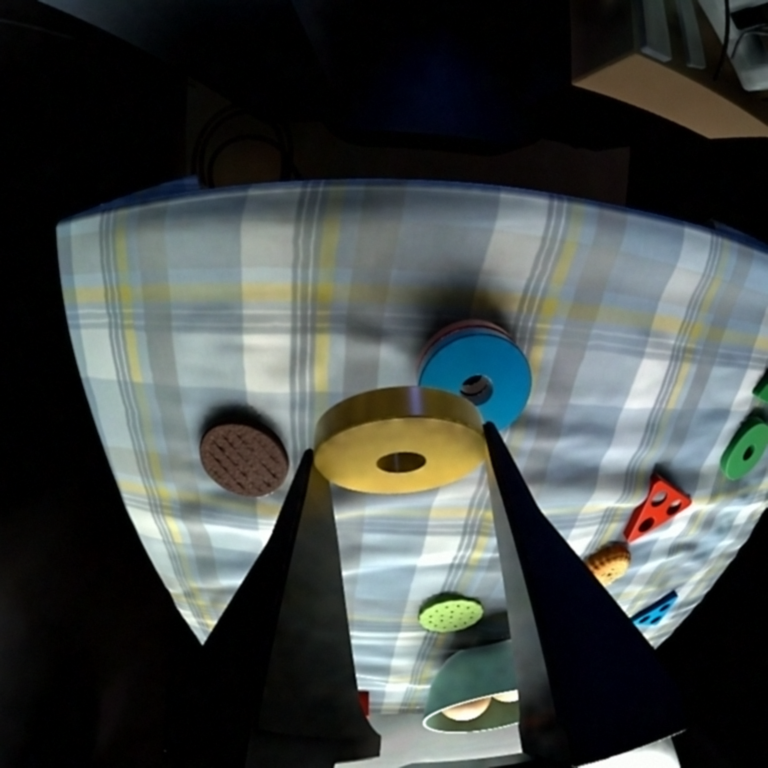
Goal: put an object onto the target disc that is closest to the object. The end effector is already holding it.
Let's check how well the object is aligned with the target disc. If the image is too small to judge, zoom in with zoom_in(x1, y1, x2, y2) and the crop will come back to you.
zoom_in(240, 60, 670, 490)
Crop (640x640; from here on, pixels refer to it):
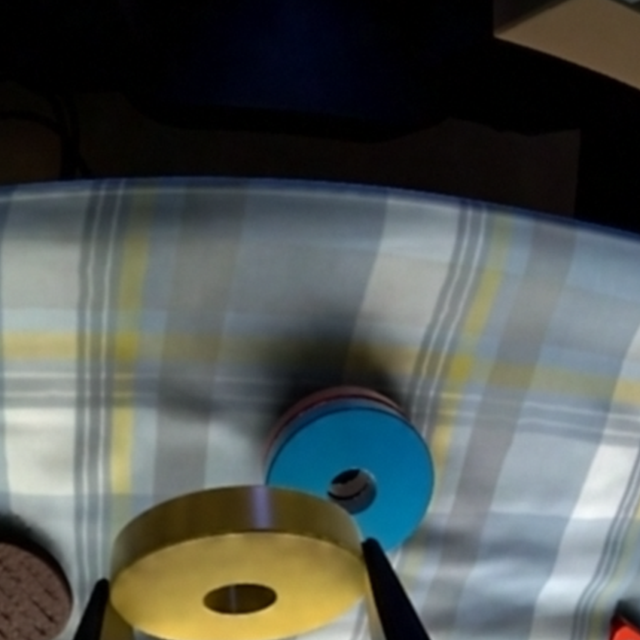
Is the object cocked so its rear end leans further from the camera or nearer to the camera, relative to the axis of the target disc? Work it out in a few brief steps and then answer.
Leading end at [236, 557]
10 mm back along its center line: [240, 608]
If it were straight, that would be at [239, 590]
The difference has a component of 21.7 px further from the camera
At about 4.78 px/mm, that's 21.7 / 4.78 = 4.5 mm
Its rear end leans asin(4.5 / 10) = 27° that way, so its leading end points nearer to the camera
Final answer: further
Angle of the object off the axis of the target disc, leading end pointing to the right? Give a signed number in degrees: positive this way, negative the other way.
7
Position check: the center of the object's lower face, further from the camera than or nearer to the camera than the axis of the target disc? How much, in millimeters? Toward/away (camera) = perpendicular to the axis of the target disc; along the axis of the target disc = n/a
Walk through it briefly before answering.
Leading end at [236, 557], target disc at [352, 492]
Gap along the axis ≈ 41.7 mm
Pushed straight on, it lands at [228, 463]
Its miss has a component of 64.1 px nearer to the camera
Scale that way ≈ 3.62 px/mm
Offset = 64.1 / 3.62 = 17.7 mm
Final answer: 17.7 mm nearer
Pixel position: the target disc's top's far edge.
[369, 562]
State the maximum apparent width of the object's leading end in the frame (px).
250
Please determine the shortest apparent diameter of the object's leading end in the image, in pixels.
124
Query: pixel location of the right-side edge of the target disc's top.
[434, 465]
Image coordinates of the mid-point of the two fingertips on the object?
[243, 581]
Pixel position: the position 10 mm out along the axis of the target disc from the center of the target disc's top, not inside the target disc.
[361, 510]
